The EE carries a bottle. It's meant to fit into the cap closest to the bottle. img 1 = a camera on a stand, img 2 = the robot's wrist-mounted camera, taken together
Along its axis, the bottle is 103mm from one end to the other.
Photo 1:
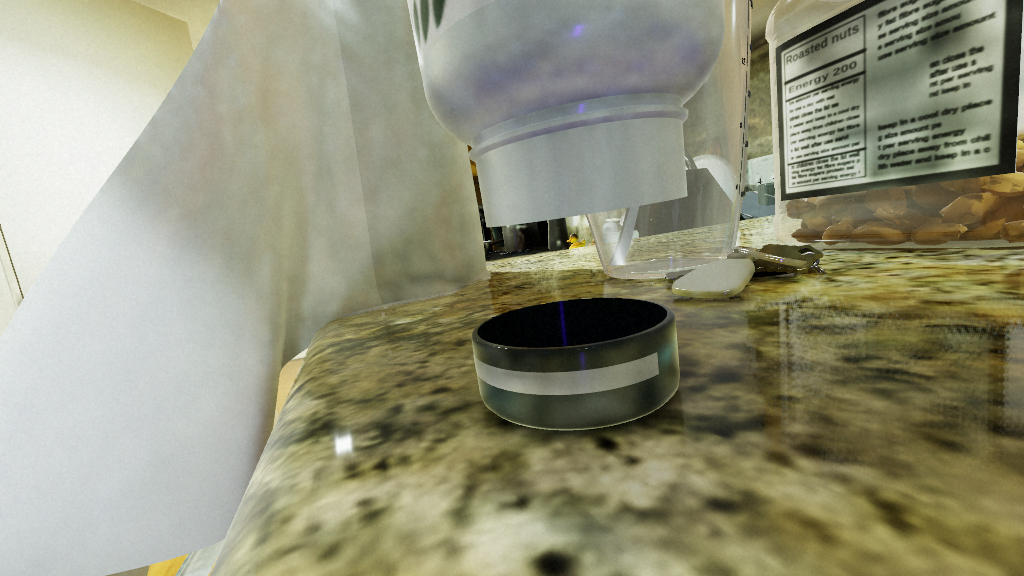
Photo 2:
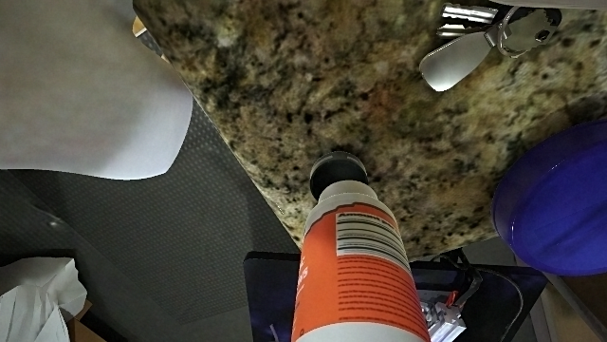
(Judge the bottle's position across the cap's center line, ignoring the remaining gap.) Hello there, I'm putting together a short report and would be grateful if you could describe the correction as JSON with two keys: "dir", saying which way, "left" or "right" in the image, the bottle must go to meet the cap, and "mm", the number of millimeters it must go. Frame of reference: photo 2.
{"dir": "left", "mm": 4.6}
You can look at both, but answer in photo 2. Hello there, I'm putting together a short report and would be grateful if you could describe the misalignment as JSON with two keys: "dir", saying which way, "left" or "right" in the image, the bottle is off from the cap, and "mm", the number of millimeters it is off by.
{"dir": "right", "mm": 4.6}
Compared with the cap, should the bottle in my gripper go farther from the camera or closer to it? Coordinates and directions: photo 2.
It should go closer to the camera.
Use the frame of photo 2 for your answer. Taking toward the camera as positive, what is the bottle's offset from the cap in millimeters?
-1.8 mm
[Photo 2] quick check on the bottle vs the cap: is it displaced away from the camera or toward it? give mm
away from the camera, 1.8 mm
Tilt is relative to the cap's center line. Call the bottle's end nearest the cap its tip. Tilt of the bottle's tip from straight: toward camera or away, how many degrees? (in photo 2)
Toward, 3°
